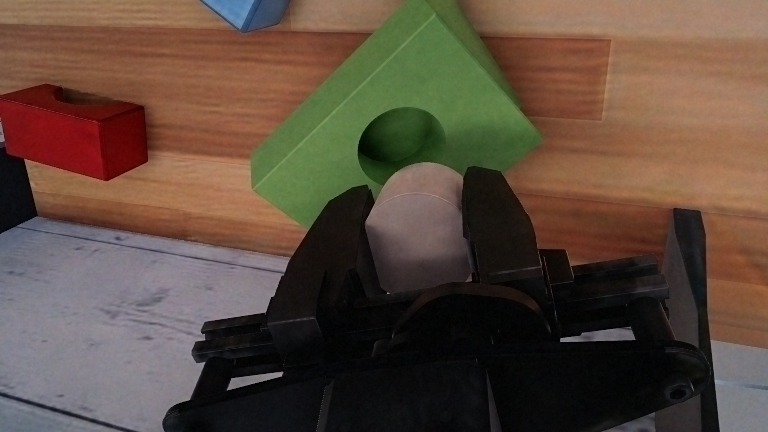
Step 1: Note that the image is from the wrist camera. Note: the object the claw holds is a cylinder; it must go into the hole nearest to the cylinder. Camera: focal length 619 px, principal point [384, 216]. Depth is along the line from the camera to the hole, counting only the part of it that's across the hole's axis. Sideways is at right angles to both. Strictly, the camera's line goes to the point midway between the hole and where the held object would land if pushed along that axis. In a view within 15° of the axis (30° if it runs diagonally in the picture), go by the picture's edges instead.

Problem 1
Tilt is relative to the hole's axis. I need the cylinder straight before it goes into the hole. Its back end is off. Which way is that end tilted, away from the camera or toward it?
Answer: Toward the camera.

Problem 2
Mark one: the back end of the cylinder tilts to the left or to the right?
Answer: left

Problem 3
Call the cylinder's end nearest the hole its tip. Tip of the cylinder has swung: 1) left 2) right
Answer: 2

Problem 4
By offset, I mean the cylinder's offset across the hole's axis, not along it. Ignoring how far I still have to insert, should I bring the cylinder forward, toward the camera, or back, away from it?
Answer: I should bring it forward.
